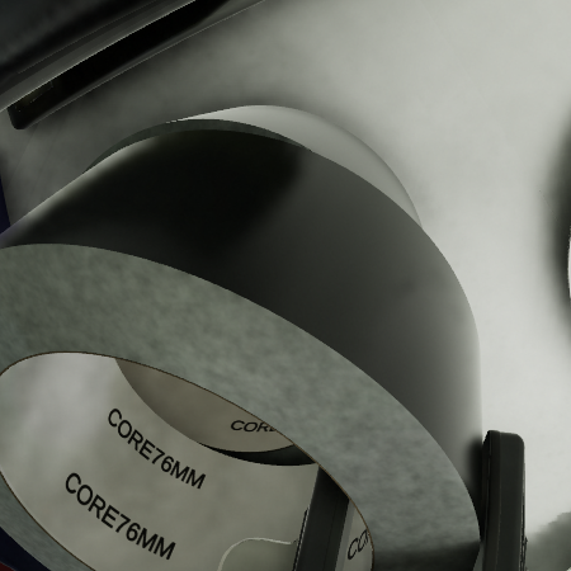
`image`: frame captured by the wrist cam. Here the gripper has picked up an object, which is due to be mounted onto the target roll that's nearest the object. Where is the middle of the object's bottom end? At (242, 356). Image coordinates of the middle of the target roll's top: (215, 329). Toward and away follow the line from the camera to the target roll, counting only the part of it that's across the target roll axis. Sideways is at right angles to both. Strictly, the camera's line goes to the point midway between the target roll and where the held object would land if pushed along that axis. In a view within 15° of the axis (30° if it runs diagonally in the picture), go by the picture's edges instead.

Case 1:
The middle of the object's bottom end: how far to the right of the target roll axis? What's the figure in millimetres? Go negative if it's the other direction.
9.4

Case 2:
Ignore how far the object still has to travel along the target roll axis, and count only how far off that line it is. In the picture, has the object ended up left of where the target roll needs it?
No

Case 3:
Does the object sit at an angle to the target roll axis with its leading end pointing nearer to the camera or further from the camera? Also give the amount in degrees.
Nearer, 9.6 degrees

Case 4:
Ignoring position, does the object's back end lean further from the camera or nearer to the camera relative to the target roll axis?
Further

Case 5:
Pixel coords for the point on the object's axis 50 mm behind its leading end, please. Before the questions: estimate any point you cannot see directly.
(164, 517)

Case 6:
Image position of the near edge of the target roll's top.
(340, 167)

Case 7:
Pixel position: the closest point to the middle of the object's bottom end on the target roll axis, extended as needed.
(200, 347)

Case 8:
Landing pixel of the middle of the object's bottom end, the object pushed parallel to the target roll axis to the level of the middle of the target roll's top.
(255, 338)

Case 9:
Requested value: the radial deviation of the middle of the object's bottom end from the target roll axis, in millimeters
11.0 mm
